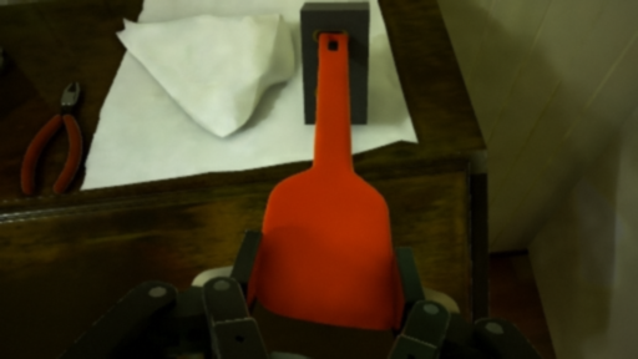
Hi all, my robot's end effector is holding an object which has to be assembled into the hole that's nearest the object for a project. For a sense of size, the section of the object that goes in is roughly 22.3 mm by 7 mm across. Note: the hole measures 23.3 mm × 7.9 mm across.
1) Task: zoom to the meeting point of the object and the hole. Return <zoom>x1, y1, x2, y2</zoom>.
<zoom>270, 0, 400, 130</zoom>
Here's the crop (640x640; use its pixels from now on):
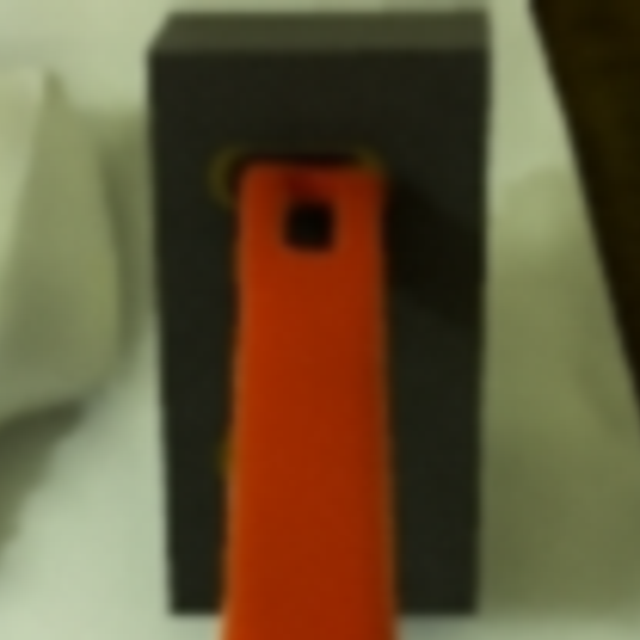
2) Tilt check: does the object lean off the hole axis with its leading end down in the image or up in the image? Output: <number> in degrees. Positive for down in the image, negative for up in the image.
-10
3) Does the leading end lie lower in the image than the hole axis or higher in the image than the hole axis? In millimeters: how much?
0.5 mm higher
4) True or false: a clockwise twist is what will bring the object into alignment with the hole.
False
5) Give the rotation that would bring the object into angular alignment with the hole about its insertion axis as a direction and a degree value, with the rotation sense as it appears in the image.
anticlockwise 4 deg
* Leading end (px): (313,181)
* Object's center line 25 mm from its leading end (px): (312,250)
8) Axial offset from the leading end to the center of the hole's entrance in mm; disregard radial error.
Can't tell exactly from nearly end-on: about 0 to 14 mm. A look from the side would settle it.
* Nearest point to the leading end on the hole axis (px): (295,184)
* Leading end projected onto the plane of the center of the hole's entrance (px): (314,176)
